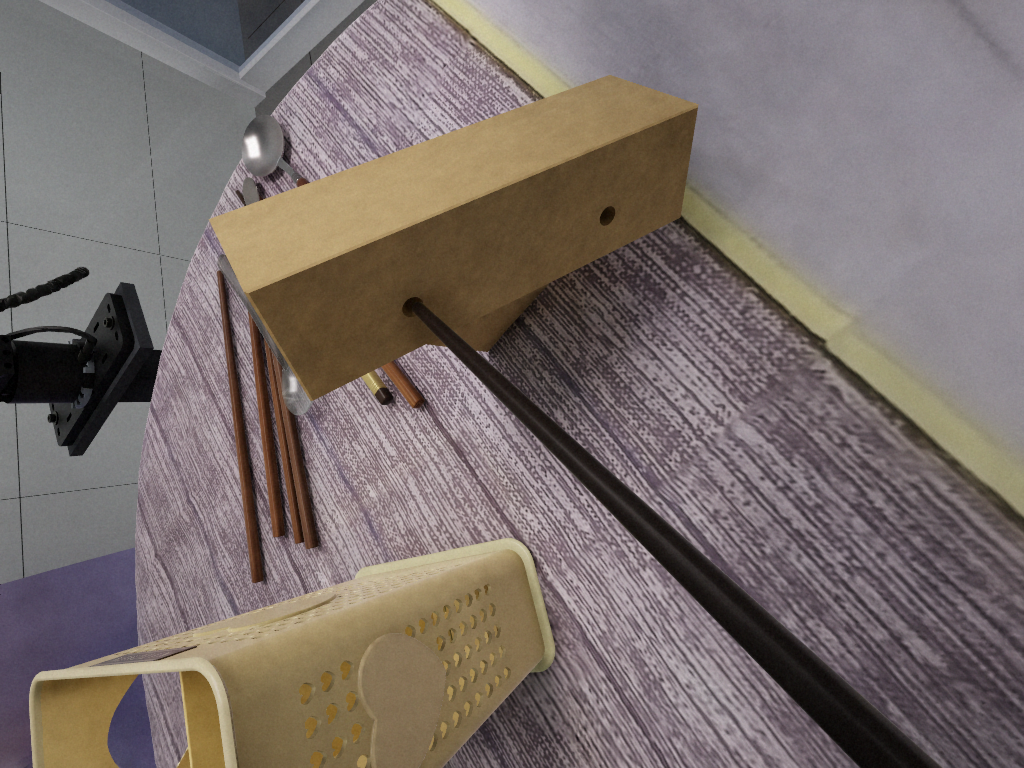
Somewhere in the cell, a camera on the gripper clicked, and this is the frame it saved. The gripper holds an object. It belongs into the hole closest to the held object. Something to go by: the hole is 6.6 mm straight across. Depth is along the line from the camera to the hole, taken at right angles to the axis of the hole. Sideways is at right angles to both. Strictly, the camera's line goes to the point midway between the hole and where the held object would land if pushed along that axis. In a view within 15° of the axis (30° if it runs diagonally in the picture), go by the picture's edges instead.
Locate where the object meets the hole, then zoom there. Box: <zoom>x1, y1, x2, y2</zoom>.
<zoom>400, 270, 500, 370</zoom>
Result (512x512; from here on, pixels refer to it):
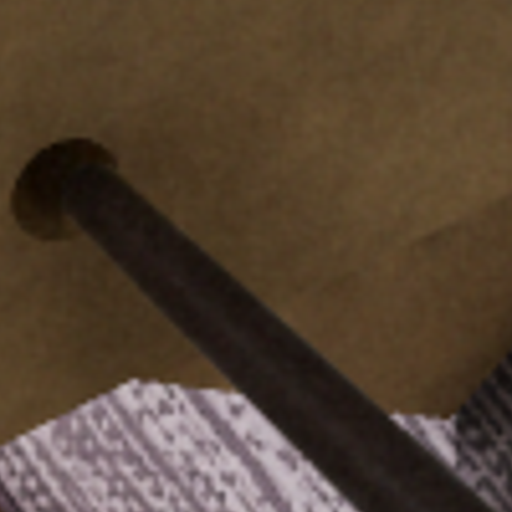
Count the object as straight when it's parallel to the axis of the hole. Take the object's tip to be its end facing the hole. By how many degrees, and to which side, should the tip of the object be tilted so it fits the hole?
3° to the right
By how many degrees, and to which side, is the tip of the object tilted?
3° to the left
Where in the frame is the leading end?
[83, 186]
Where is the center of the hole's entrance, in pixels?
[66, 190]
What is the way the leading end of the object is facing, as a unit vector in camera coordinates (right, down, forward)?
[-0.60, -0.55, 0.58]
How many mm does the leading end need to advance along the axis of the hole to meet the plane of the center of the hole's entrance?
1 mm
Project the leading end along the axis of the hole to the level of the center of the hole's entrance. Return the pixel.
[73, 174]
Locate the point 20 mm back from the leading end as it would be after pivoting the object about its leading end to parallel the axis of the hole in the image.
[253, 380]
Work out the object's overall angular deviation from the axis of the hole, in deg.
4
